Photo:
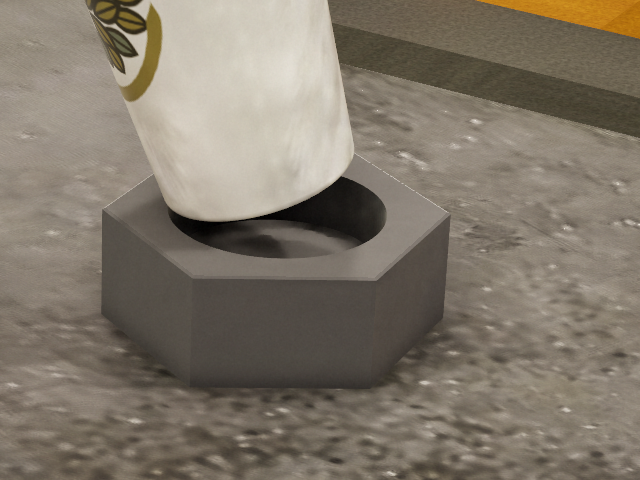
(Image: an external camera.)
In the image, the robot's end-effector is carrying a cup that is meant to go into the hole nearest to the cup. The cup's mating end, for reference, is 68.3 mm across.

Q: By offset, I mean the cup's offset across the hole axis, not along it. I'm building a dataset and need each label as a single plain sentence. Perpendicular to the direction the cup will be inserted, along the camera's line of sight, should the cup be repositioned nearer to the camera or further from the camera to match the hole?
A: It should be repositioned nearer to the camera.

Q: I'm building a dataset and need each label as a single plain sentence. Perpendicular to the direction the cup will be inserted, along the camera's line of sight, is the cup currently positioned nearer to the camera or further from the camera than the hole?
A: It is positioned further from the camera.

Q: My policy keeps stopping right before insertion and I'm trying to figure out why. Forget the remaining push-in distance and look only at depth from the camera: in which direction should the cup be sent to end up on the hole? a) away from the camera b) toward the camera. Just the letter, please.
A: b

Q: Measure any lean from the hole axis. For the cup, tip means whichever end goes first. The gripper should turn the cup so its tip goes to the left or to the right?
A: So the tip goes to the left.

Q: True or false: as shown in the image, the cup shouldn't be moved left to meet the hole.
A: True

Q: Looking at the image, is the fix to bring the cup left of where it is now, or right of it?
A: The fix is to bring it right.

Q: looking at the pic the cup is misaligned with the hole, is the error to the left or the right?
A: to the left
